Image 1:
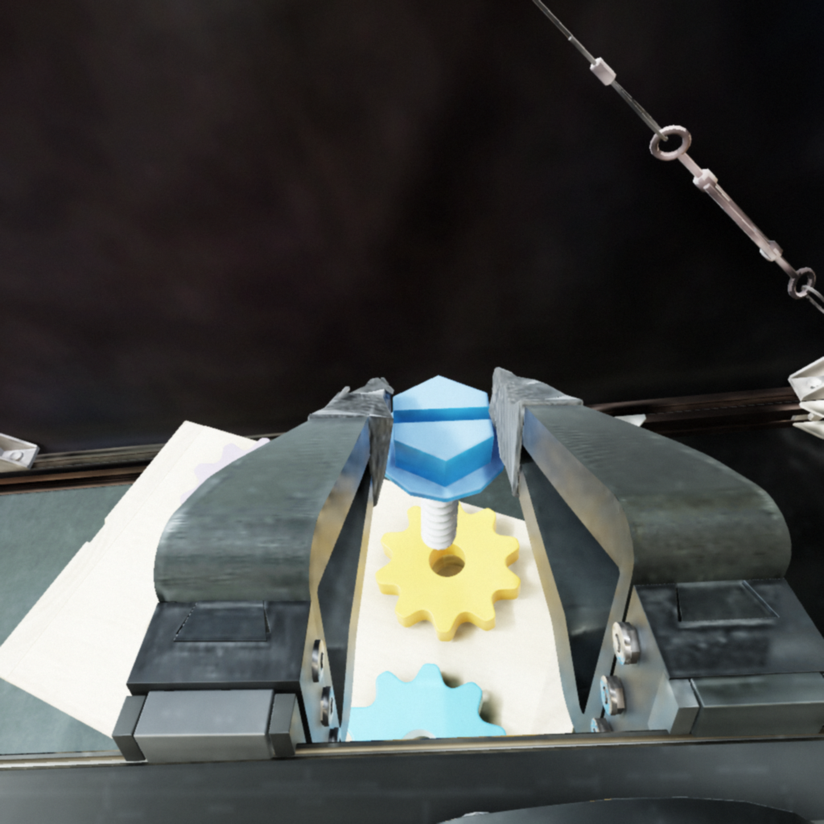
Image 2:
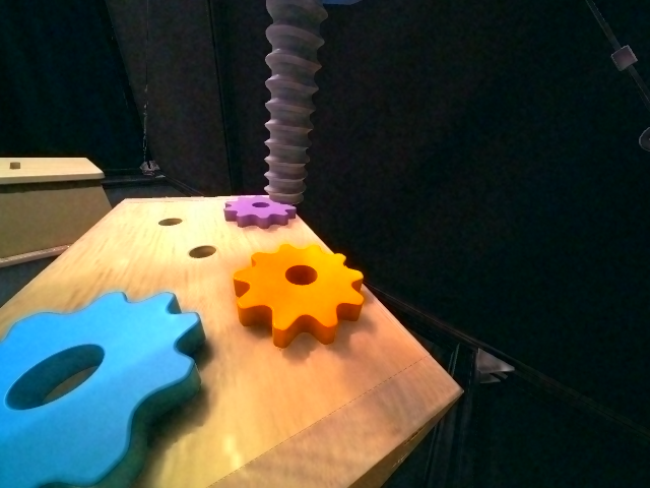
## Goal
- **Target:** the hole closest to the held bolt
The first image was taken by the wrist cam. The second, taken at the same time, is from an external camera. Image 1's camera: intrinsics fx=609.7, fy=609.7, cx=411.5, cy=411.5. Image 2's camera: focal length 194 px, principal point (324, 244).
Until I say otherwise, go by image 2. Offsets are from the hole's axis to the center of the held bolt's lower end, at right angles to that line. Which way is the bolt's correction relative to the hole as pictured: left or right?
Right
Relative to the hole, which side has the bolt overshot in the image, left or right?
Left
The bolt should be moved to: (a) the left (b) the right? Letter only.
b
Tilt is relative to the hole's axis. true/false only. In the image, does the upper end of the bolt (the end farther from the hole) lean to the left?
false
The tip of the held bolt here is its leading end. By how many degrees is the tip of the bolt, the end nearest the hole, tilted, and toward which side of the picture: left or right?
4° to the left
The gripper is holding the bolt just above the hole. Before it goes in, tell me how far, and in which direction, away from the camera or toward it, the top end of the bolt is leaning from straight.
4 degrees, toward the camera
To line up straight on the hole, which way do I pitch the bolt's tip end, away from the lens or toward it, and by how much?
Toward the lens, 4°
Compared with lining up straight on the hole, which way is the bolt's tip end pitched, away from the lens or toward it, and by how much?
Away from the lens, 4°
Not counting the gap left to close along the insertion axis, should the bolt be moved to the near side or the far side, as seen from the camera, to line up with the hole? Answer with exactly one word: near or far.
far
